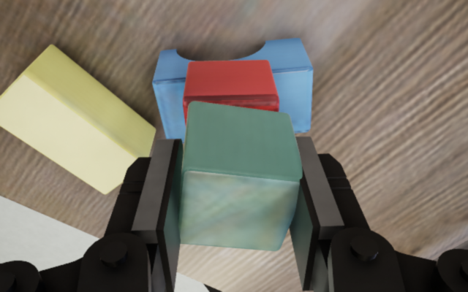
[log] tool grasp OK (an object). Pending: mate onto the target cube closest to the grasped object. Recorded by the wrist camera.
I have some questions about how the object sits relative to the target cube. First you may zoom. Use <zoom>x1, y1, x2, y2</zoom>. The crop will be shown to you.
<zoom>130, 60, 310, 240</zoom>
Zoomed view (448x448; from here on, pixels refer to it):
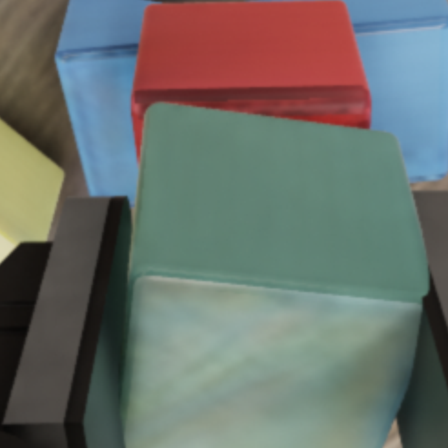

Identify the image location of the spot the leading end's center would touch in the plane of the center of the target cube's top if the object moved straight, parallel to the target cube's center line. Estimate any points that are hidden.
(255, 202)

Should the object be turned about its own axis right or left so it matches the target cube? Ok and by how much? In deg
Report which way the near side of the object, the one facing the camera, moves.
left, 11°

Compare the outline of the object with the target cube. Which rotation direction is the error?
Clockwise

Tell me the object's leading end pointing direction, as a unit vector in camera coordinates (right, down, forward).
[-0.03, -0.64, 0.77]

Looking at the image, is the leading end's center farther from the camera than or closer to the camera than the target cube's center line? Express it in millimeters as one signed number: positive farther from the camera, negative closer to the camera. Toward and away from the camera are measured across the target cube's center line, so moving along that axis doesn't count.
+0.3

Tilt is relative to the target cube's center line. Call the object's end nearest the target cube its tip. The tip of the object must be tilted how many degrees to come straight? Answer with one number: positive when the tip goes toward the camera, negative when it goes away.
-4°

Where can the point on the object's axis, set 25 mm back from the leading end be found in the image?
(262, 357)

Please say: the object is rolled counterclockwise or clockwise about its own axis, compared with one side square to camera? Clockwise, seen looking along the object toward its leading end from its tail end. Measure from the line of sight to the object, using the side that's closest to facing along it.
clockwise

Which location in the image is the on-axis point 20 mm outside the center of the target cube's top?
(259, 305)

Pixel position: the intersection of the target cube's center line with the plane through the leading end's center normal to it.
(255, 206)

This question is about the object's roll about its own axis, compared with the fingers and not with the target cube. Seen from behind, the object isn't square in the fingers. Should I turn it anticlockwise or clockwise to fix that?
anticlockwise

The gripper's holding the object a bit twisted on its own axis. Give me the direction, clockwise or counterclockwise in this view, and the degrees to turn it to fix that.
Counterclockwise, 10°

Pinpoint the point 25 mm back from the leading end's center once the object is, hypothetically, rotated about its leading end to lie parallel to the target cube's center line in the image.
(261, 347)

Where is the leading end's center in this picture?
(256, 208)

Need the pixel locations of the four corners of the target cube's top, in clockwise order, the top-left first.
(129, 107), (377, 100), (364, 281), (149, 287)

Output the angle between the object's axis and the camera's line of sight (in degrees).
40°

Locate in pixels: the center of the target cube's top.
(255, 200)
